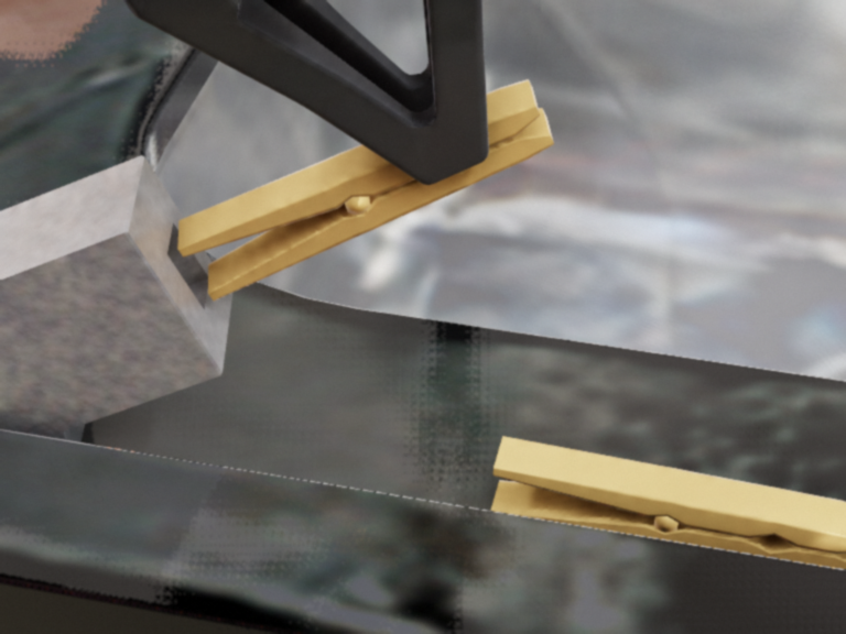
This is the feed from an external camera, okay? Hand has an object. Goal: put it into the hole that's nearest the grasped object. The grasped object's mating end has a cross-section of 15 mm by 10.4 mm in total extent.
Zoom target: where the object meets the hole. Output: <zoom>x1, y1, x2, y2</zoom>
<zoom>80, 0, 460, 380</zoom>
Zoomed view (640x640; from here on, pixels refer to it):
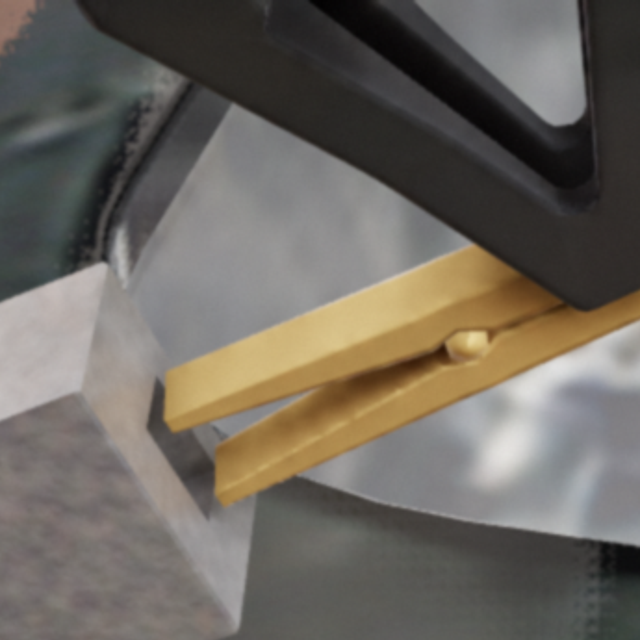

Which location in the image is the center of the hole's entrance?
(182, 449)

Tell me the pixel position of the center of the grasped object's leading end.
(194, 439)

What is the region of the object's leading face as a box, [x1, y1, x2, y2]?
[163, 371, 224, 507]

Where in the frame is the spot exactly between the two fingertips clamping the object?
(631, 262)

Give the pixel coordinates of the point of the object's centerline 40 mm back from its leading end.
(485, 313)

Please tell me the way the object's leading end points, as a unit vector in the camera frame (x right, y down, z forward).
[-0.91, 0.38, 0.19]

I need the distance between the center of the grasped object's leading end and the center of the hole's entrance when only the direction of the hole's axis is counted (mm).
1.8 mm

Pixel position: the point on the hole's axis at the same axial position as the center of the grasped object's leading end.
(195, 444)

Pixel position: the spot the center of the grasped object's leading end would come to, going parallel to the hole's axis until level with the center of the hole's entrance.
(181, 444)

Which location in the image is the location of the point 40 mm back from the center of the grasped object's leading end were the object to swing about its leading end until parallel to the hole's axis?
(487, 329)

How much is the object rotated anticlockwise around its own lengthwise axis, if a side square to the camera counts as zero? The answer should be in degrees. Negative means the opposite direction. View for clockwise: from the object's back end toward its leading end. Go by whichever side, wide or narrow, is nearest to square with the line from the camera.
32

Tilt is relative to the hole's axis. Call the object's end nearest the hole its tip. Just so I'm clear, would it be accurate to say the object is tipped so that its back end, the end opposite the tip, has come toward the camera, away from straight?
No

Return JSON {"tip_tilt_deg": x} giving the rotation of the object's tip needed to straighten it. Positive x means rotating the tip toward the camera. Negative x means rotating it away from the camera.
{"tip_tilt_deg": -4}

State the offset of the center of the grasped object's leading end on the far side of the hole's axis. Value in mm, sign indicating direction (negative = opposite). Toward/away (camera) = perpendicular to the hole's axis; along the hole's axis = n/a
0.3

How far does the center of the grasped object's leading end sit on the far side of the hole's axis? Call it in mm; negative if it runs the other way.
0.3

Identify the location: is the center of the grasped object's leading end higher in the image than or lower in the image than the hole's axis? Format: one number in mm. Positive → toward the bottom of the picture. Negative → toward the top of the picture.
-0.6

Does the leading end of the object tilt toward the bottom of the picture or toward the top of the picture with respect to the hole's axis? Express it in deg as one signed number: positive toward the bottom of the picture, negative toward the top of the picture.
3

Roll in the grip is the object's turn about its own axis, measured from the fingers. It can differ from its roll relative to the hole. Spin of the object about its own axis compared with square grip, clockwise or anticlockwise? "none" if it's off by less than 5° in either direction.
none

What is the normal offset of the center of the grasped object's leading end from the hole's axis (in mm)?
0.7 mm
